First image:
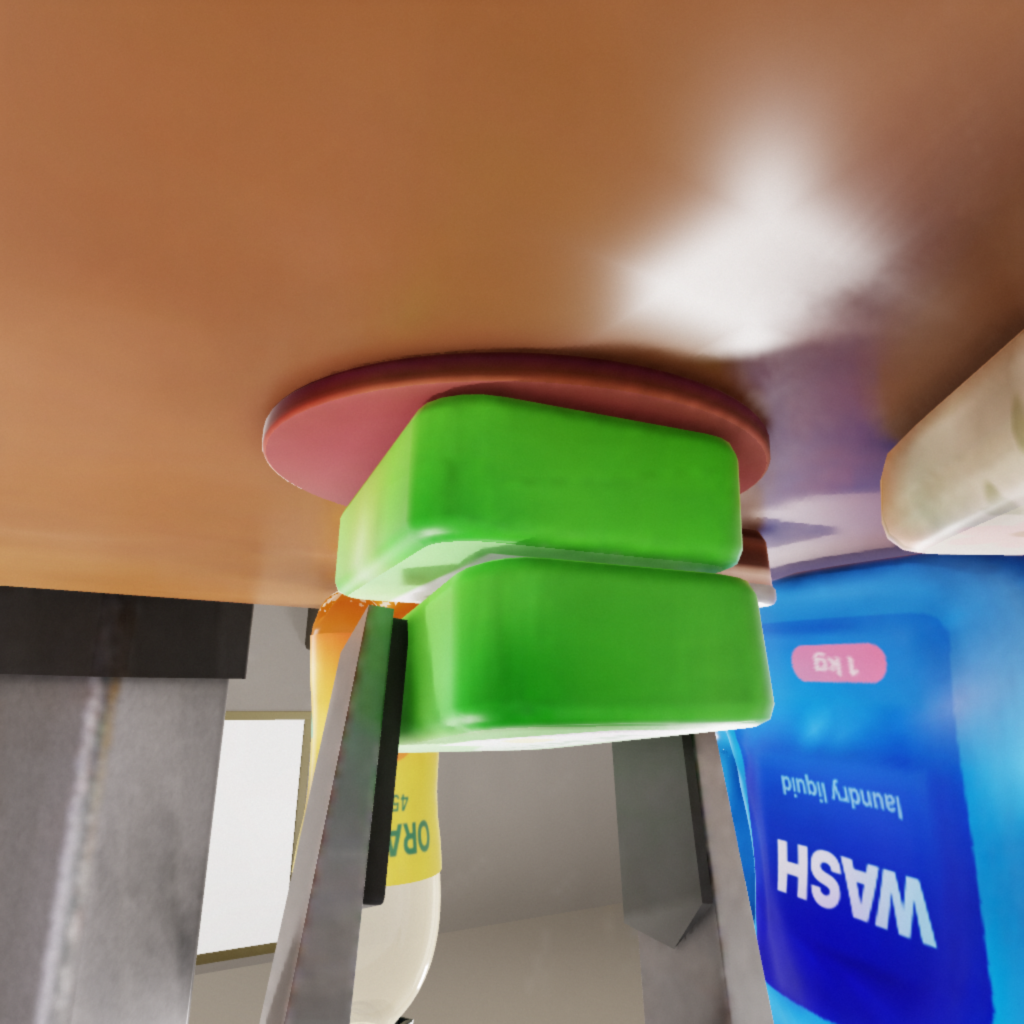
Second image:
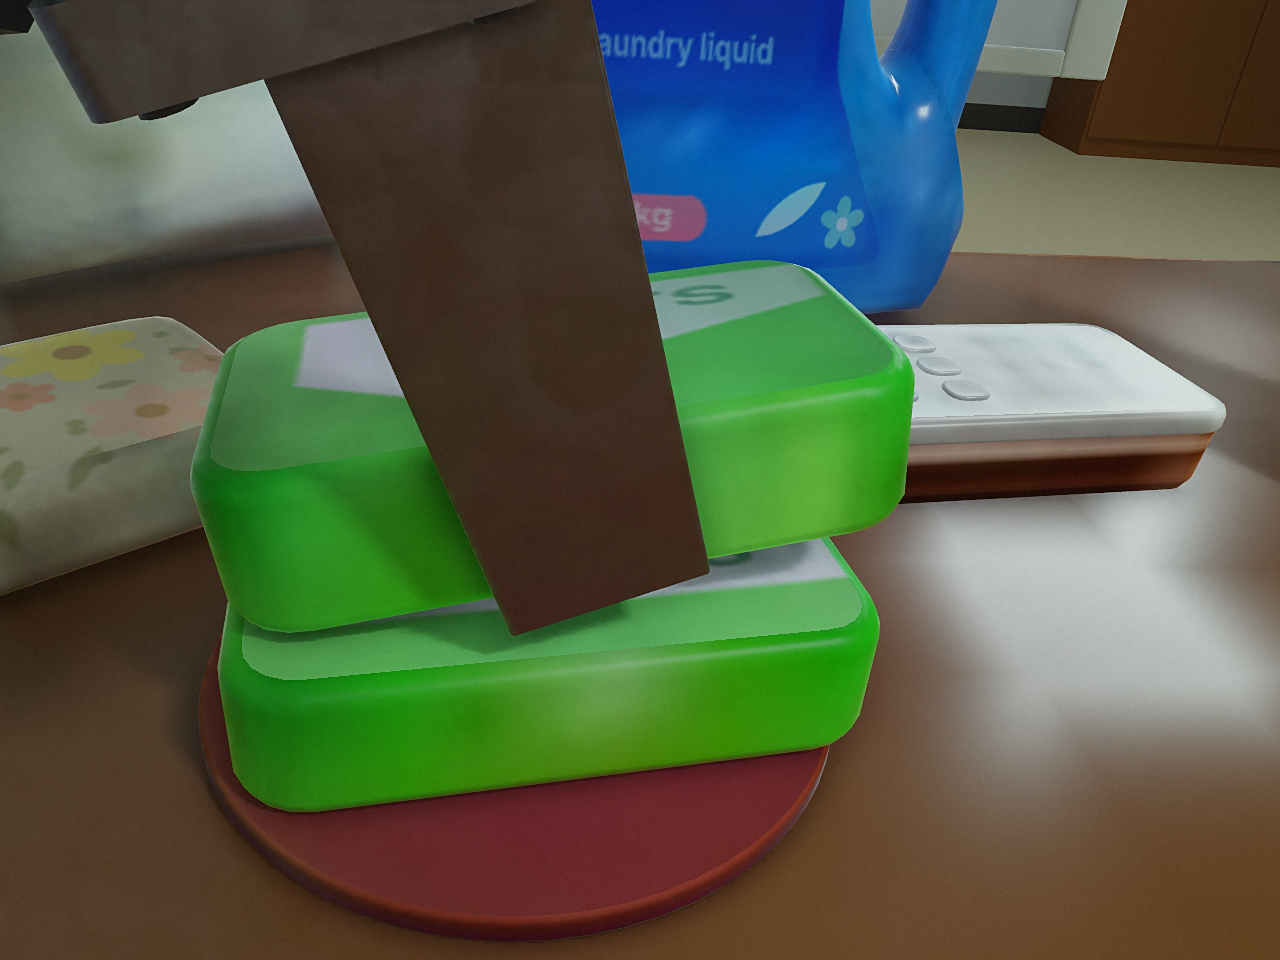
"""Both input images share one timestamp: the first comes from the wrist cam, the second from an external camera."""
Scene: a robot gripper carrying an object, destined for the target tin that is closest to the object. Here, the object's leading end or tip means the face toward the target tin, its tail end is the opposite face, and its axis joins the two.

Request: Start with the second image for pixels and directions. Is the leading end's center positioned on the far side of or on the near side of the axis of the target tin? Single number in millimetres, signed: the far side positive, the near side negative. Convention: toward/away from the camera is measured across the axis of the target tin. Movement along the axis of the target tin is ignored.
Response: 5.2
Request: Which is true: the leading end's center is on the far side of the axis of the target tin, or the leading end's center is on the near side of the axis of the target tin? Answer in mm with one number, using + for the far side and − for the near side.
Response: 5.2
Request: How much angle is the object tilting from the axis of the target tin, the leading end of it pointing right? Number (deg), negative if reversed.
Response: 8
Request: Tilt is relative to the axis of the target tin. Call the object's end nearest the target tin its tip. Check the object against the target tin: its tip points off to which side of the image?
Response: Right
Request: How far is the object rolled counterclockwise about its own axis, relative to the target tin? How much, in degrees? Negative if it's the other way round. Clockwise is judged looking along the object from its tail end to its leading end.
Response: -1
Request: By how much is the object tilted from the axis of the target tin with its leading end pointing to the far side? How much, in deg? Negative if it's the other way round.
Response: 1
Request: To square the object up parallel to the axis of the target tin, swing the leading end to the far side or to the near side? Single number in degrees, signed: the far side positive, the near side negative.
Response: -1
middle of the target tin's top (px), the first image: (501, 586)
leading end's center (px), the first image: (519, 623)
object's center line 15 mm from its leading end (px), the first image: (522, 704)
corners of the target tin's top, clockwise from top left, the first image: (330, 598), (427, 531), (768, 567), (535, 612)
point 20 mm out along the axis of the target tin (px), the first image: (497, 696)
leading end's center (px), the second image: (564, 487)
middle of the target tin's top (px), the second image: (551, 545)
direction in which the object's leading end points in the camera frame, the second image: [0.05, 0.85, 0.52]
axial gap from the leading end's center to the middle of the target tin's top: 6.5 mm
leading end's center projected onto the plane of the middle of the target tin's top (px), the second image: (562, 526)
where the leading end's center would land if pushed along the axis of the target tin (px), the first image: (519, 589)
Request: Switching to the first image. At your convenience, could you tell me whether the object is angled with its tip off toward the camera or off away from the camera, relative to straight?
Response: Away
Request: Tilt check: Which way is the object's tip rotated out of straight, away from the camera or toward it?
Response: The tip is rotated 7° away from the camera.
